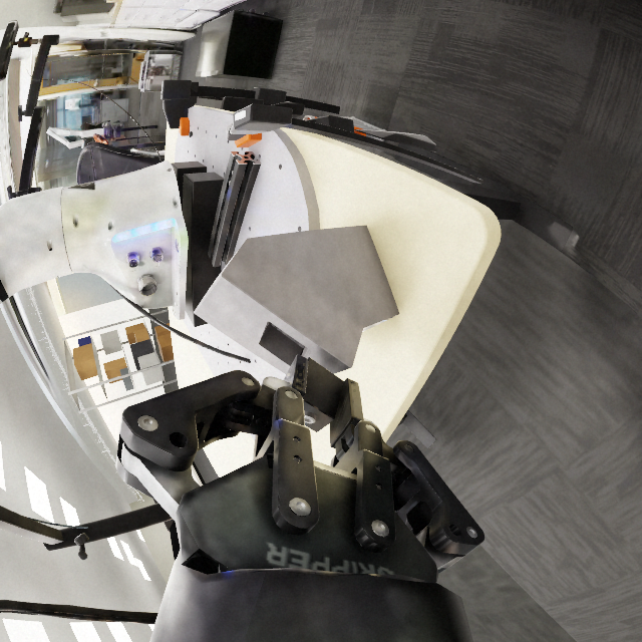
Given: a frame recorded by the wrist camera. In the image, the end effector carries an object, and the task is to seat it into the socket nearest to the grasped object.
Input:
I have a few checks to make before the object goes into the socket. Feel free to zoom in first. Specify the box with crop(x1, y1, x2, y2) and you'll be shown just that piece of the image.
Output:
crop(230, 280, 460, 510)
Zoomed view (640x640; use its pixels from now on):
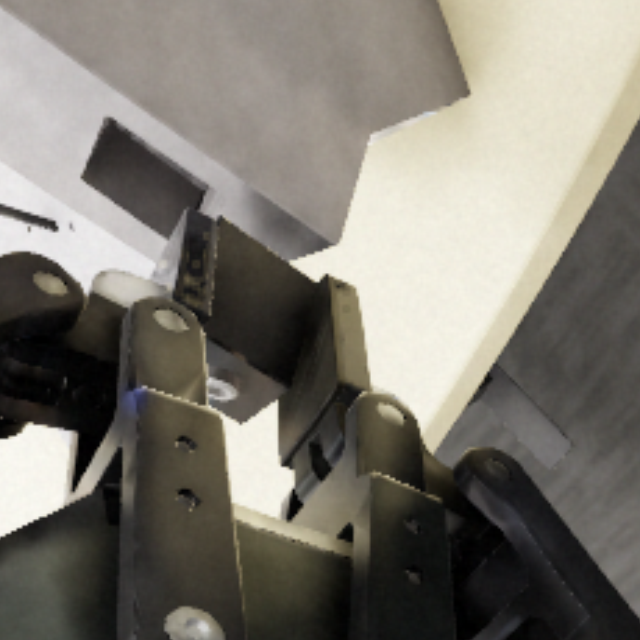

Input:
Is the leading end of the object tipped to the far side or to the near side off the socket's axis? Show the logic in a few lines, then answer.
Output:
If it were straight, the object would be seen about 64° from end-on
It's seen about 58° from end-on
Its tail end leans 64 - 58 = 6° to the near side, so its leading end points to the far side
Answer: far side

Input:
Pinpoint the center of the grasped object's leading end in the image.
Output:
[247, 275]

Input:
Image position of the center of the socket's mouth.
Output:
[147, 188]

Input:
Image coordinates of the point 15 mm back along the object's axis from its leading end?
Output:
[228, 336]

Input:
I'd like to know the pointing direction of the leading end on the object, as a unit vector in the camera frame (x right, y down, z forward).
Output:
[0.24, -0.70, 0.67]

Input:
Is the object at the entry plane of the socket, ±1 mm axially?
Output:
no

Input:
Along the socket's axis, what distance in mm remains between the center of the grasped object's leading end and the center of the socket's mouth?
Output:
10.2 mm

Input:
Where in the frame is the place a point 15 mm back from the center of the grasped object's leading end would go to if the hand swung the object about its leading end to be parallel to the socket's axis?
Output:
[224, 338]
